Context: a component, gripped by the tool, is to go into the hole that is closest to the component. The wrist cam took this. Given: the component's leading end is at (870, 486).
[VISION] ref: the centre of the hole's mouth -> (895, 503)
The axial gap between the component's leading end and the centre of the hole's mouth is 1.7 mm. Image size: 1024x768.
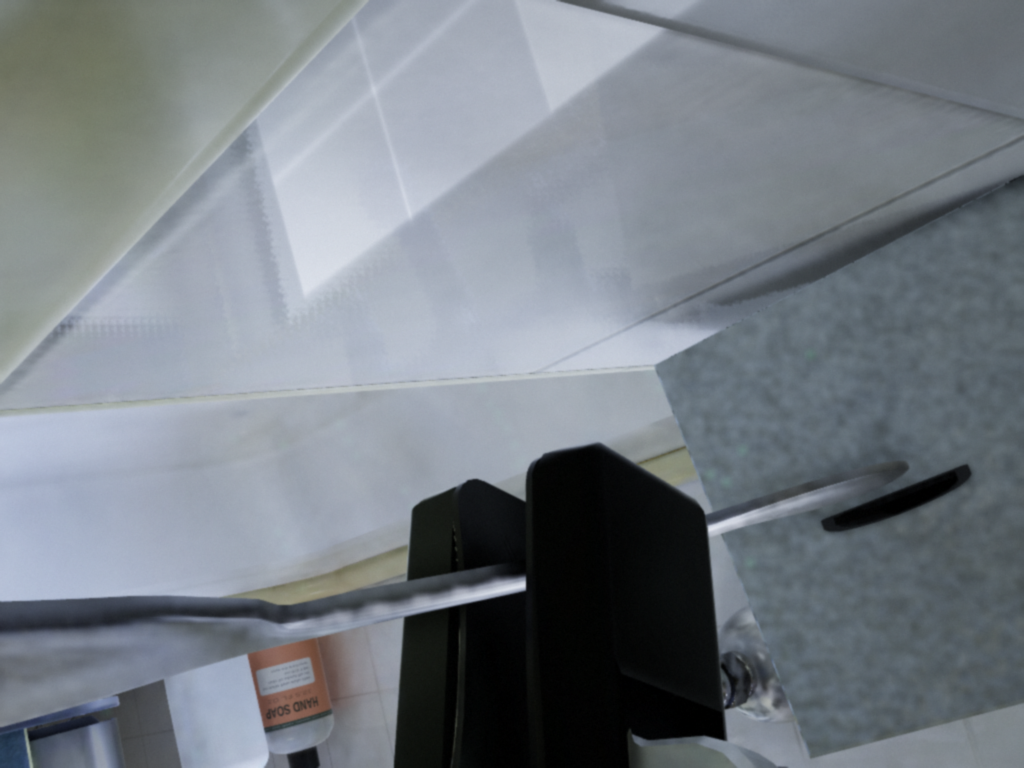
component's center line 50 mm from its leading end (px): (747, 506)
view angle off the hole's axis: 17°
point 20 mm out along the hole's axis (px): (856, 513)
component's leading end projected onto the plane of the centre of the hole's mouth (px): (873, 485)
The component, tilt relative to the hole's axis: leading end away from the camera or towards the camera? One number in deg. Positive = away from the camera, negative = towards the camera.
0
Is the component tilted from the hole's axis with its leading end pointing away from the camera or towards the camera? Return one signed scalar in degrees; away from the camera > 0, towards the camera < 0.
0
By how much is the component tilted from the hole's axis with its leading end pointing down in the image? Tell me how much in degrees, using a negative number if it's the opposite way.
+1
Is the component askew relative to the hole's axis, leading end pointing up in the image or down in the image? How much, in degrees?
down, 1°
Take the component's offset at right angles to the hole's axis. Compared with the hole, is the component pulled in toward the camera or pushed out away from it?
Pushed out
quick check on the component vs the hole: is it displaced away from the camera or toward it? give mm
away from the camera, 2.7 mm
